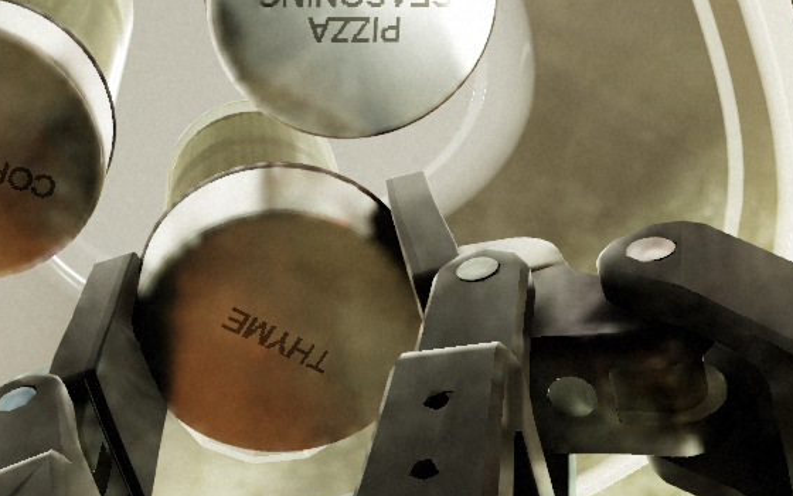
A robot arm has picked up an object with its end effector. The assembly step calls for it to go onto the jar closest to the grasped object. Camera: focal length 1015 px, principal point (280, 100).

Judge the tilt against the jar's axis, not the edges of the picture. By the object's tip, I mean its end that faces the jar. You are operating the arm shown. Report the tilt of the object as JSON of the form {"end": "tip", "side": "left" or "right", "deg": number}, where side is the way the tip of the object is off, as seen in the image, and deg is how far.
{"end": "tip", "side": "right", "deg": 4}
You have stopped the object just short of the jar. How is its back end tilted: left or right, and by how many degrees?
Left, 4°
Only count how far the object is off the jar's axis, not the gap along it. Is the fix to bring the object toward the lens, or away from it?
Away from the lens, 20.6 mm.
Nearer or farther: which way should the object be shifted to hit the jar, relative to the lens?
Farther
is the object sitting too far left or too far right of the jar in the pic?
too far right
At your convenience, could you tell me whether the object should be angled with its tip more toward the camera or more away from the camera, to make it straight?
Away
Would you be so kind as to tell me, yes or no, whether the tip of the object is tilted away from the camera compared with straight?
No
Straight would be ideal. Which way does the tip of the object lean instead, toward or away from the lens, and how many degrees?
Toward the lens, 2°
